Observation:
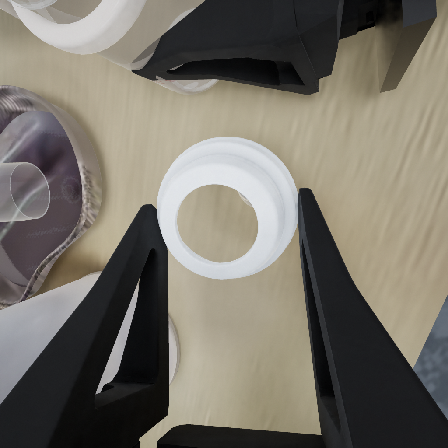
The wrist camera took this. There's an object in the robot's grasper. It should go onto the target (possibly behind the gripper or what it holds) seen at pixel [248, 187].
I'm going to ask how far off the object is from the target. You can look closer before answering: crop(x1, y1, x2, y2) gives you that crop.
crop(120, 110, 350, 340)
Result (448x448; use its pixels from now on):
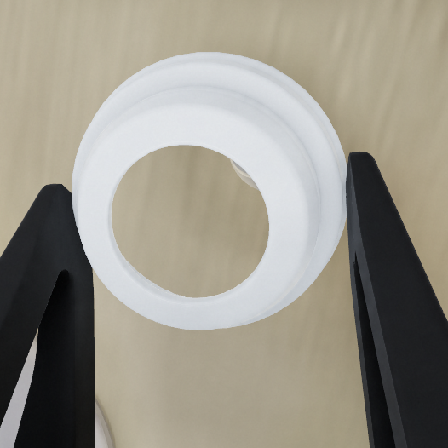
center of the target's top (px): (251, 151)
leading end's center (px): (210, 191)
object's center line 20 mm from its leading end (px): (191, 220)
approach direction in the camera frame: [0.35, -0.19, 0.92]
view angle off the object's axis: 16°
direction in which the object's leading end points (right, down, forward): [0.16, -0.28, 0.95]
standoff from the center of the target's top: 11 mm
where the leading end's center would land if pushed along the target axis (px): (228, 184)
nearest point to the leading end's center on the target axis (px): (235, 155)
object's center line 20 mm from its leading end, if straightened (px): (167, 209)

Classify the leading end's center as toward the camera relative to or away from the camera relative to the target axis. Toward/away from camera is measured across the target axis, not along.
away

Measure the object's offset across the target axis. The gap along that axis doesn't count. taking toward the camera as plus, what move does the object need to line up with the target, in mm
+7 mm

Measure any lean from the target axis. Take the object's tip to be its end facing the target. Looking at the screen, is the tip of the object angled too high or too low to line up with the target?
Too high

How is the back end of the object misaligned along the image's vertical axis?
Tilted down

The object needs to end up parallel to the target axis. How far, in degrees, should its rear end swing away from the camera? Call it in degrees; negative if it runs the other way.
9
